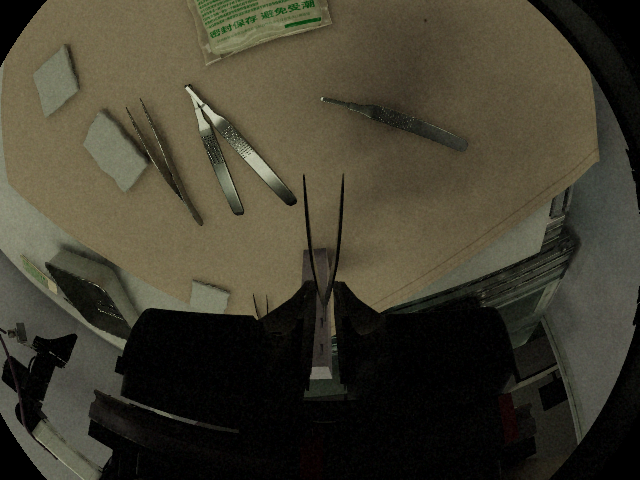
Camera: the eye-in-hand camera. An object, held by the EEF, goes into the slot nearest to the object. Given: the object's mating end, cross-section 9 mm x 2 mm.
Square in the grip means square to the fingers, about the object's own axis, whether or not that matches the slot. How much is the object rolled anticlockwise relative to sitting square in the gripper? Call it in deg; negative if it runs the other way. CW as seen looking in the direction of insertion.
1.4
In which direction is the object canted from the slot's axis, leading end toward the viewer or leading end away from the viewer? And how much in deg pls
away, 11.3°
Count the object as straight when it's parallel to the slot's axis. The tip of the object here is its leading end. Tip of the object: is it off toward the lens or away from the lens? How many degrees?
Away from the lens, 11.3°
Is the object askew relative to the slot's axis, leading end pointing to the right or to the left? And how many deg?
left, 3.6°
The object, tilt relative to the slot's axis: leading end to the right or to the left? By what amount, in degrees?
left, 3.6°
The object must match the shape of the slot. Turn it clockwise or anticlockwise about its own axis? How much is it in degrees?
clockwise, 0.3°
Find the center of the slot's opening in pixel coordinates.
(321, 322)
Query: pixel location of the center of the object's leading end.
(324, 318)
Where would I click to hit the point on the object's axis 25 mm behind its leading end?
(324, 307)
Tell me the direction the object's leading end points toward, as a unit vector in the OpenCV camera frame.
[0.02, 0.59, 0.81]
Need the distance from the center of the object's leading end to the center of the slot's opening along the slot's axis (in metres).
0.0100 m
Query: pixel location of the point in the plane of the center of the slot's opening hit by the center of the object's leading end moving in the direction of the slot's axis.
(325, 324)
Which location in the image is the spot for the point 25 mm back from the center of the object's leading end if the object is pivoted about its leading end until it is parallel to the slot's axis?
(320, 301)
